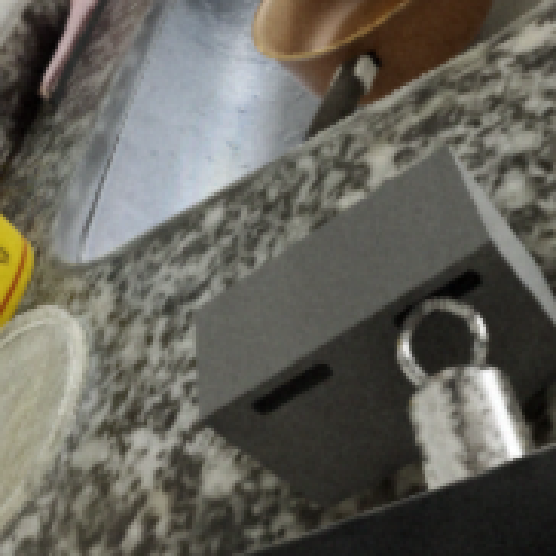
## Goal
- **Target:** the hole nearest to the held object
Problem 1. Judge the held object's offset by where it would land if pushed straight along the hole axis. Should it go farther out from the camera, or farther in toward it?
Farther out from the camera, 2.4 mm.
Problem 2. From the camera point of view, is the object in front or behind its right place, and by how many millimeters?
In front, 2.4 mm
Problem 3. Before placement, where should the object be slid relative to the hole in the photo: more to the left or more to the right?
It should be slid more to the right.
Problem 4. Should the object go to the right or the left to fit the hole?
It should go to the right.
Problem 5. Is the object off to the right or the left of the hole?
It's off to the left.
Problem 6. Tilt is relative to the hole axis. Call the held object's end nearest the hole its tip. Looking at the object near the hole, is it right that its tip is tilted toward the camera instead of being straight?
Yes
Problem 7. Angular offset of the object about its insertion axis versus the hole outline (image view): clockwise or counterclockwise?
clockwise
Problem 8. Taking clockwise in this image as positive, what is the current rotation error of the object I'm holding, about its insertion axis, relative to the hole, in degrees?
+13°
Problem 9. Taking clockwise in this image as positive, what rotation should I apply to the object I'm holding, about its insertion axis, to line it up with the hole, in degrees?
-13°
